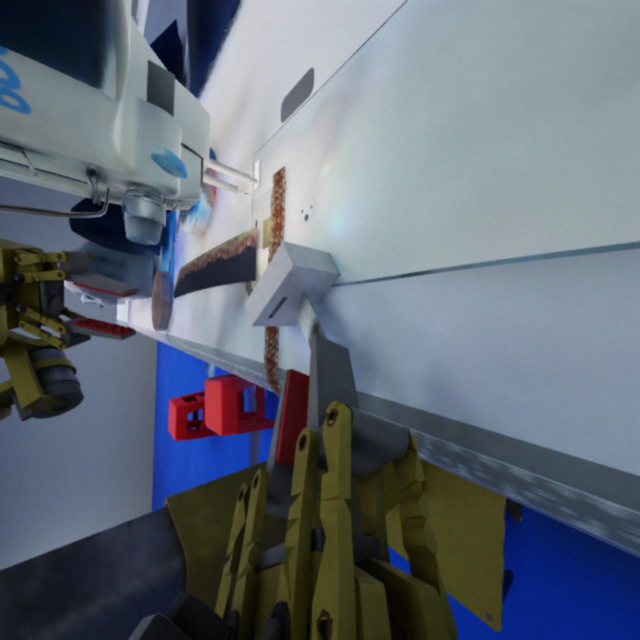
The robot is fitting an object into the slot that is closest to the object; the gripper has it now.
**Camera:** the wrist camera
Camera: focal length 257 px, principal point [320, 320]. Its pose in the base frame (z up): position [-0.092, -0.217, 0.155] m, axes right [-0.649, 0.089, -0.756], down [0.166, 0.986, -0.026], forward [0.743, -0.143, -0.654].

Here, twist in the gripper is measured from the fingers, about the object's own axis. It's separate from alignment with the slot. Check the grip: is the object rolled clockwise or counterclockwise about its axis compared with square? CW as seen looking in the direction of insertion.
counterclockwise
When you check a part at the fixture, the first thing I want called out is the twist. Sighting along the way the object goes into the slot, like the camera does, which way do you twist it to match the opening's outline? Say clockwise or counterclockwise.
clockwise
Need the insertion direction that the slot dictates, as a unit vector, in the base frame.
[0.41, -0.91, 0.00]
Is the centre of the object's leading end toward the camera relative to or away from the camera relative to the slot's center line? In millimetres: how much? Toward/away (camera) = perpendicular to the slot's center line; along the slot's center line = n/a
1 mm toward
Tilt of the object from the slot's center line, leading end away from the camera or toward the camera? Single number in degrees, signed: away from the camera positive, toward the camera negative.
14
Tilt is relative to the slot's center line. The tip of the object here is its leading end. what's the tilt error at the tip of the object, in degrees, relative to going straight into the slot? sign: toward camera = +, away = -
-14°
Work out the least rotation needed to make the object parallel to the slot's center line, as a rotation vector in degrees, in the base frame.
[-9, -4, -10]
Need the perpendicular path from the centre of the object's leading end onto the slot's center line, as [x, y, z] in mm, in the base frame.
[11.2, 5.1, 12.8]
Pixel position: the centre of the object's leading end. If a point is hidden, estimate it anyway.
[299, 304]
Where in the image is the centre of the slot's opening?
[277, 308]
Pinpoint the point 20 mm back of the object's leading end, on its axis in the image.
[306, 321]
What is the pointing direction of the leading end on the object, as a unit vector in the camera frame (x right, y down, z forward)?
[-0.30, -0.71, 0.64]
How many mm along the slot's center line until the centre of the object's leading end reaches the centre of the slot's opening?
4 mm
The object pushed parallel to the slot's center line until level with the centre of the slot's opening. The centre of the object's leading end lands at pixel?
[298, 300]
